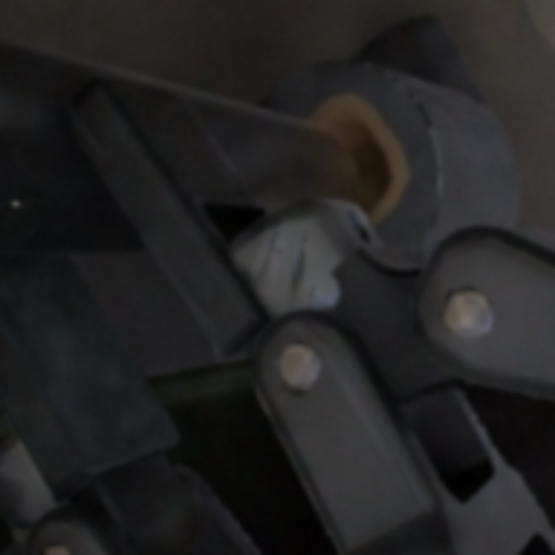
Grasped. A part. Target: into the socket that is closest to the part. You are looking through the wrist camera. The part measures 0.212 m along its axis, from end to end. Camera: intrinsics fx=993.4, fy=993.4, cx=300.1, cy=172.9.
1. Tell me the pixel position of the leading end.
(301, 187)
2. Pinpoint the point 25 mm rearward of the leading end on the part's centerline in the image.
(248, 181)
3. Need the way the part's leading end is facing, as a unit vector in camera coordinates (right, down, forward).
[0.41, 0.06, 0.91]
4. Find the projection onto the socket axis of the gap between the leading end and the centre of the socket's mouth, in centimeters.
0.38
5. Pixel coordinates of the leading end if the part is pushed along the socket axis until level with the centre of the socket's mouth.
(311, 188)
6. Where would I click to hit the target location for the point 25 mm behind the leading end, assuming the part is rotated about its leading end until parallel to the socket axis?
(231, 180)
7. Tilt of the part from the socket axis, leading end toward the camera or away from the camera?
Away
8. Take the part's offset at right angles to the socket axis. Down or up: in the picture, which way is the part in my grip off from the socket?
down
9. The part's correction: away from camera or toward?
Toward the camera.
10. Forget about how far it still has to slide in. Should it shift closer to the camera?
Yes
